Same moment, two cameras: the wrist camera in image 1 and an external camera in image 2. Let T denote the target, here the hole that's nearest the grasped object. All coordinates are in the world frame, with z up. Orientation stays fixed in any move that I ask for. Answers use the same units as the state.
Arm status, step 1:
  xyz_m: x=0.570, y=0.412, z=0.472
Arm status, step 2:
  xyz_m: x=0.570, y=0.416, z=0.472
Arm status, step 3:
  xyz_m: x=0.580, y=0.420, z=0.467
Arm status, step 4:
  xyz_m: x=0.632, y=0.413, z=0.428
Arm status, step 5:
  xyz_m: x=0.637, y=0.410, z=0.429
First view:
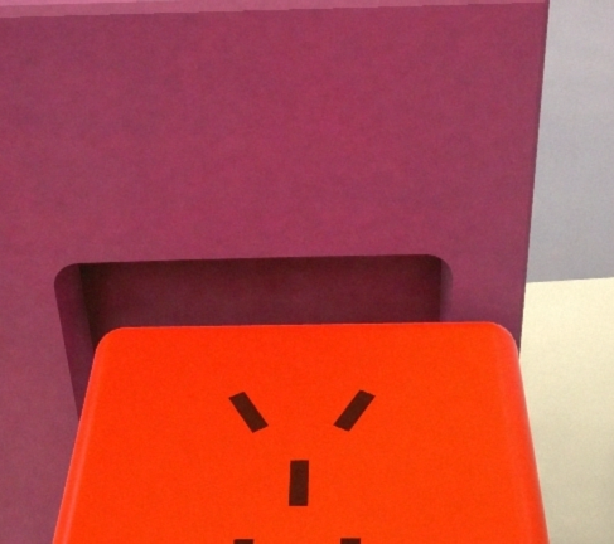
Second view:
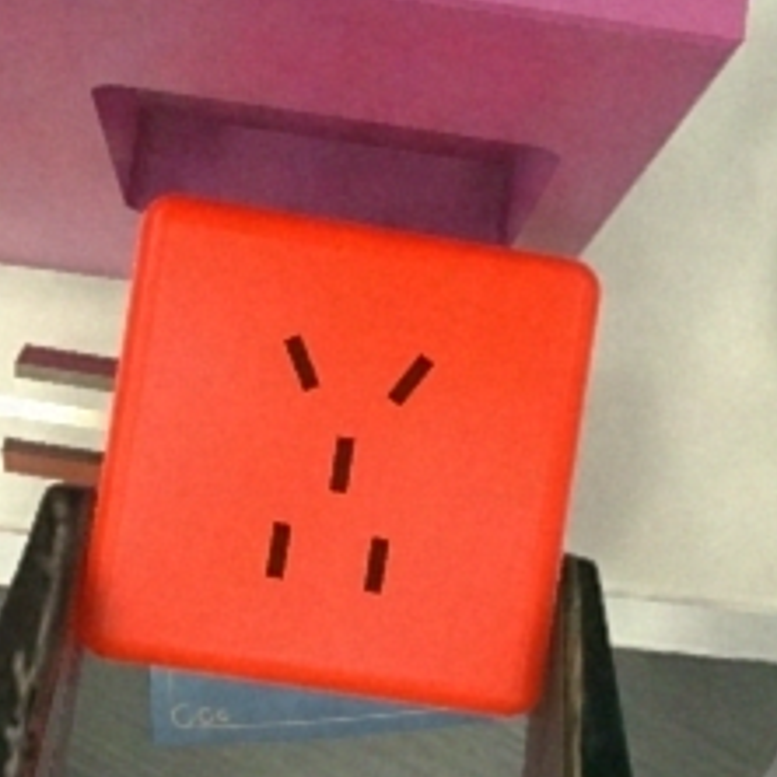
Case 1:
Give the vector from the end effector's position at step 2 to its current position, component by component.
x=0.067, y=-0.006, z=-0.043
